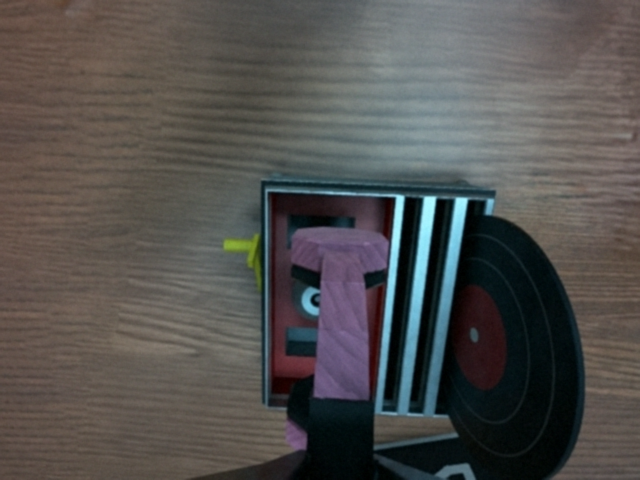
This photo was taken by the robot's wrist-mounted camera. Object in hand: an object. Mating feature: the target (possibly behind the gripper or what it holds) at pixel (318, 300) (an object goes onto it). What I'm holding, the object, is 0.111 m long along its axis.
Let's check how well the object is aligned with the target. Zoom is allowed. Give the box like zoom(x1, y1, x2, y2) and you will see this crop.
zoom(170, 160, 480, 470)
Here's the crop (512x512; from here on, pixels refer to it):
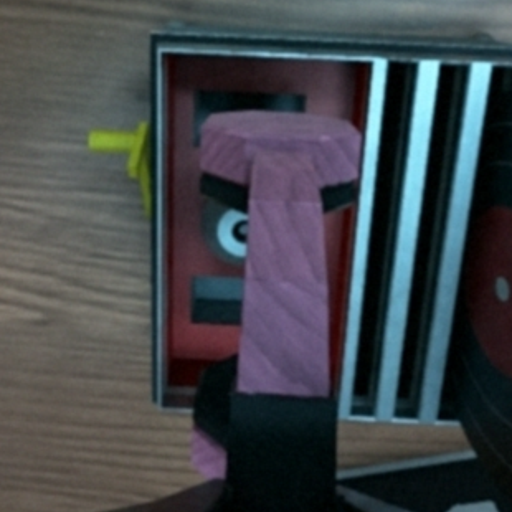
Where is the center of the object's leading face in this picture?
(270, 264)
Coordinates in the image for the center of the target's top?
(244, 231)
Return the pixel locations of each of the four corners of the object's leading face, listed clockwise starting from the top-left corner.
(246, 110), (310, 113), (291, 404), (233, 400)
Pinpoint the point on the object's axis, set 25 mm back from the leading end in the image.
(270, 299)
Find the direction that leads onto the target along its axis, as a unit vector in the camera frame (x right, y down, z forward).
[0.03, -0.25, 0.97]
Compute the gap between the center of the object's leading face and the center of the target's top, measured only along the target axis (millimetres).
32
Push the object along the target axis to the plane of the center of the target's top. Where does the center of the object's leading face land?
(268, 225)
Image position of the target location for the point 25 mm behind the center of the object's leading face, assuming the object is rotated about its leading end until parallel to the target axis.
(271, 305)
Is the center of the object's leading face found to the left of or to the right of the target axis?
Right
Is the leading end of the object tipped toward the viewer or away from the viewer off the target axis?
Away
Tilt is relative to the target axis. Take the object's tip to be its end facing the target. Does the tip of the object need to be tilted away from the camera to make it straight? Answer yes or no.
no
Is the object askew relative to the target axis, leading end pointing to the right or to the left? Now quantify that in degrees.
1 deg right
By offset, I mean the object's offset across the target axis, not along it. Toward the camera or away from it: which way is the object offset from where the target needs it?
Toward
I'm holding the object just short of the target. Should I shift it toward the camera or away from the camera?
I should shift it away from the camera.
